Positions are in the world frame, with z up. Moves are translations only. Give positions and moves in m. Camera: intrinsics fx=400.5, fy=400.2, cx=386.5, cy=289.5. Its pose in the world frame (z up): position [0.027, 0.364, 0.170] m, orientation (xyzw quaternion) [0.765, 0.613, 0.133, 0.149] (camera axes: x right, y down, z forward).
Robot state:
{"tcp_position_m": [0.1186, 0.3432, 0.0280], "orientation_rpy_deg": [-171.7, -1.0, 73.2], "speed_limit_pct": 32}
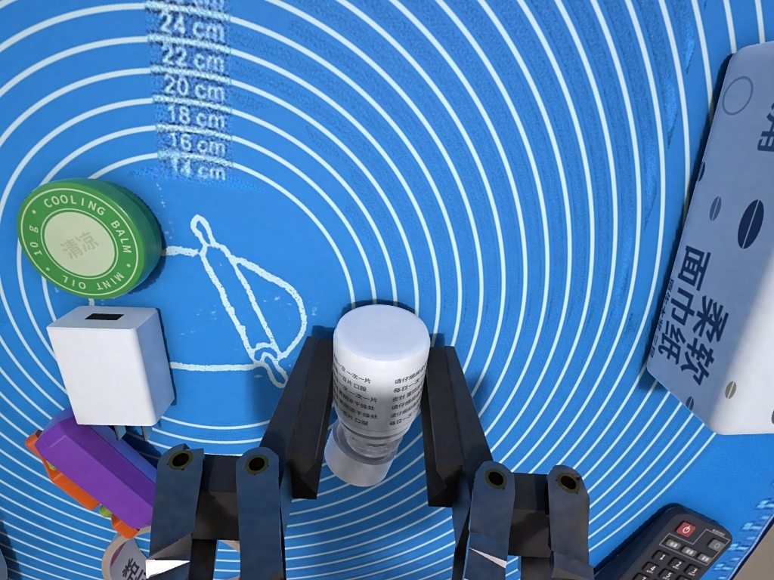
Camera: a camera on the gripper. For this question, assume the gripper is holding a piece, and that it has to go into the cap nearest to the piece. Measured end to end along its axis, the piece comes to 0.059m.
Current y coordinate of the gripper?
0.3432 m

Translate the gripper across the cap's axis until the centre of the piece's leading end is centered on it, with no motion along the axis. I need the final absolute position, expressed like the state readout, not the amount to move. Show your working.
Now at [0.1186, 0.3432, 0.0280]
Move by [-0.0008, -0.0012, -0.0046]
x: 0.1186 - 0.0008 = 0.1178
y: 0.3432 - 0.0012 = 0.3420
z: 0.0280 - 0.0046 = 0.0234
=> [0.1178, 0.3420, 0.0234]
